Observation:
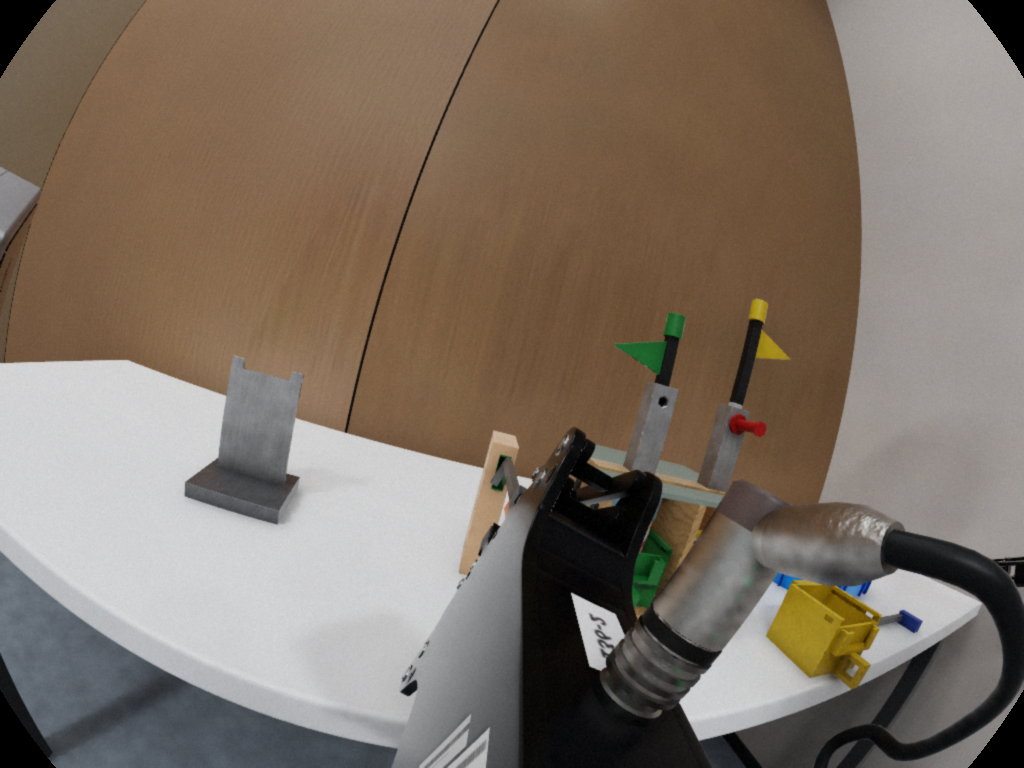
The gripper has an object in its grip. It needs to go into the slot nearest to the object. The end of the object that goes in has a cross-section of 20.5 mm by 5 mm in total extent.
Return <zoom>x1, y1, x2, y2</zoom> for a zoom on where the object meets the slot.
<zoom>460, 430, 560, 530</zoom>
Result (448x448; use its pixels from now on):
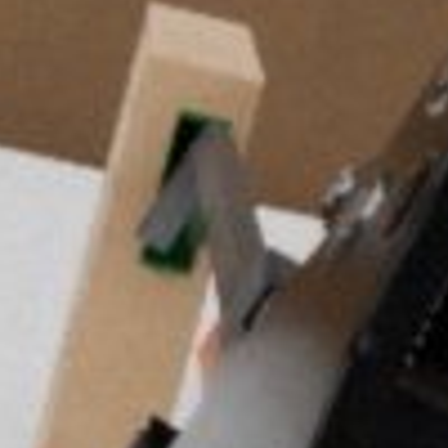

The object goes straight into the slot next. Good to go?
No. Roll the object 18 deg counterclockwise, as seen from its rear end. Move the object 2 mm down in the image. Then guide it straight in.

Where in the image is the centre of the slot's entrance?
(185, 194)

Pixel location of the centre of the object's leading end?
(185, 183)

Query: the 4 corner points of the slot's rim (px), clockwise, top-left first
(180, 116), (228, 129), (190, 269), (142, 257)

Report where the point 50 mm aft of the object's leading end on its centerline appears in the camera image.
(198, 277)

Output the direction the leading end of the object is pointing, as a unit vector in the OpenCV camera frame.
[-0.06, -0.03, 1.00]

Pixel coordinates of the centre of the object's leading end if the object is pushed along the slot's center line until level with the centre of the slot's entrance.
(185, 179)
